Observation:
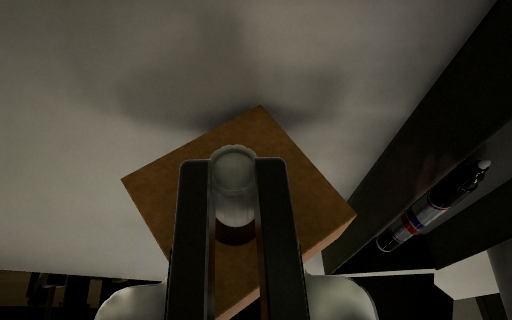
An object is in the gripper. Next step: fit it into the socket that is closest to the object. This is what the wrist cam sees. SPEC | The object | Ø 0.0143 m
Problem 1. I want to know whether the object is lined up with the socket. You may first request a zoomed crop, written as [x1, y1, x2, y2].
[150, 120, 300, 270]
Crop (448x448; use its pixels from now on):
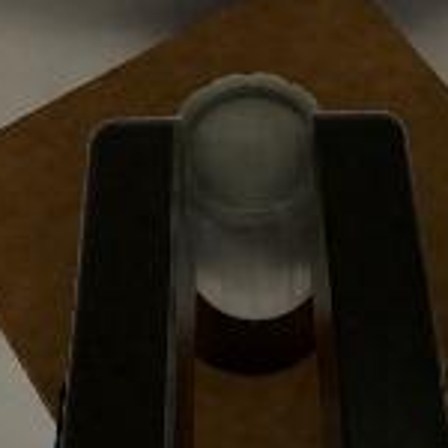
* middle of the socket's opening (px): (252, 288)
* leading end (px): (256, 251)
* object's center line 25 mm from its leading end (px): (251, 161)
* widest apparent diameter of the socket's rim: 177 px
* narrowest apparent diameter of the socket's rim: 167 px
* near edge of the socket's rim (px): (253, 375)
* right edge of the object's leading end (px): (326, 249)
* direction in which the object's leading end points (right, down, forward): [-0.04, 0.40, 0.91]
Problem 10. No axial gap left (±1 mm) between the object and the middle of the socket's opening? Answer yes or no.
no
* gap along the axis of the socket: 10.1 mm
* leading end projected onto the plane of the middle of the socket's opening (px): (256, 286)
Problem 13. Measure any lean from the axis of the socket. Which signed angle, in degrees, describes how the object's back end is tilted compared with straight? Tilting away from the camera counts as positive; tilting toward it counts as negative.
-6°
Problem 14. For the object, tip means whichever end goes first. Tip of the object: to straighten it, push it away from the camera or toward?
Toward
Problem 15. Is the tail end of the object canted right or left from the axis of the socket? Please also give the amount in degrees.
left, 1°
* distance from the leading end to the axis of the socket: 0.5 mm
